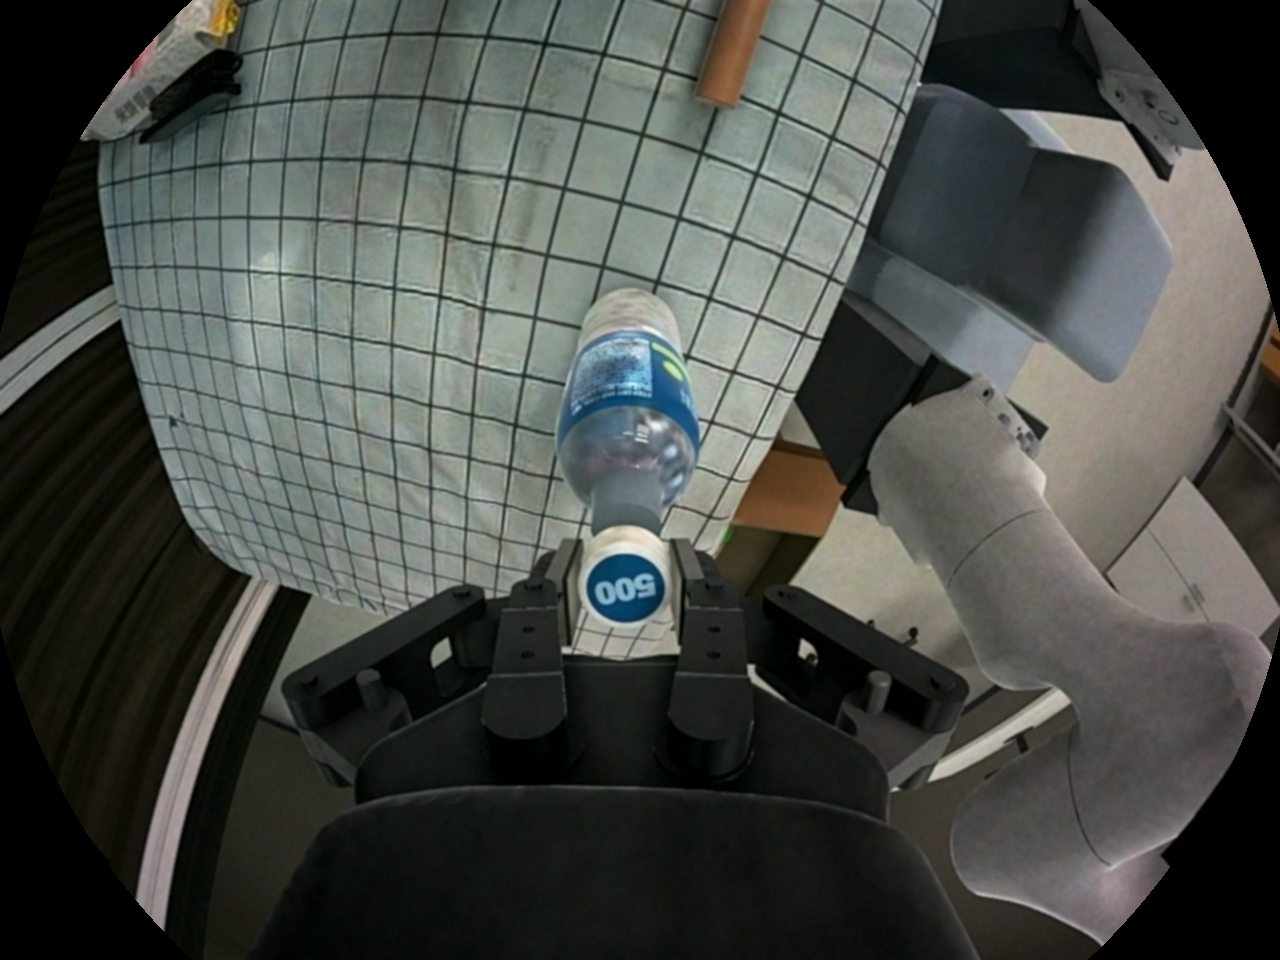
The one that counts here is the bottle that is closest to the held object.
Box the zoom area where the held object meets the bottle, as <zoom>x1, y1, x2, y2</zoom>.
<zoom>530, 450, 730, 650</zoom>
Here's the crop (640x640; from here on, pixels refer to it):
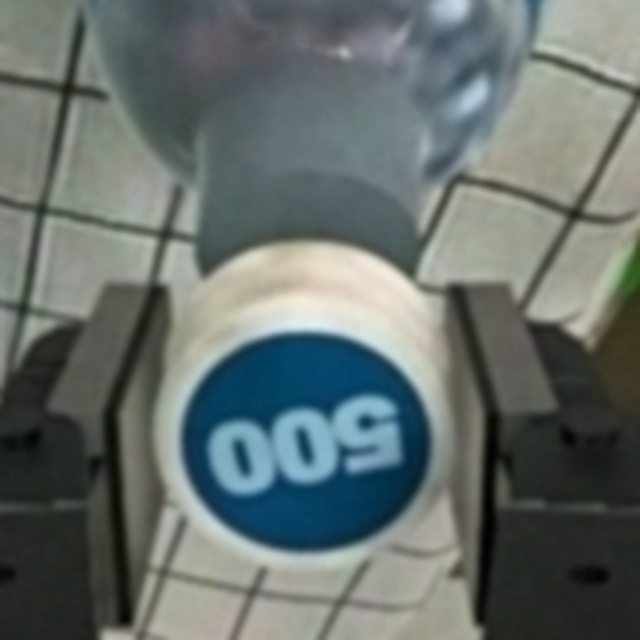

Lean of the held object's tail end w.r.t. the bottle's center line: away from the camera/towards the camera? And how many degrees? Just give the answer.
27° towards

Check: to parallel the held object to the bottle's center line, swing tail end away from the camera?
yes

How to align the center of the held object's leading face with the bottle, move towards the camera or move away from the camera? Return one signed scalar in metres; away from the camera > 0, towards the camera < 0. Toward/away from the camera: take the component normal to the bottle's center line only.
-0.0092

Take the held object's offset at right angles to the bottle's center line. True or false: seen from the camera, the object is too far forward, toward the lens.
False

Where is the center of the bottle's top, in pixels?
(308, 254)

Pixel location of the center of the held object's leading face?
(307, 376)

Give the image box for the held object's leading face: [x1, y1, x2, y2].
[164, 241, 449, 501]

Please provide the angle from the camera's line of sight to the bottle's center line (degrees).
46

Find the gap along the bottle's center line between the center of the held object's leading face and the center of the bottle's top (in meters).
0.0096

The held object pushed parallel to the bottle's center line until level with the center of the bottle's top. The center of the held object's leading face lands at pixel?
(307, 310)

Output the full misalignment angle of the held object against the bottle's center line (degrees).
27
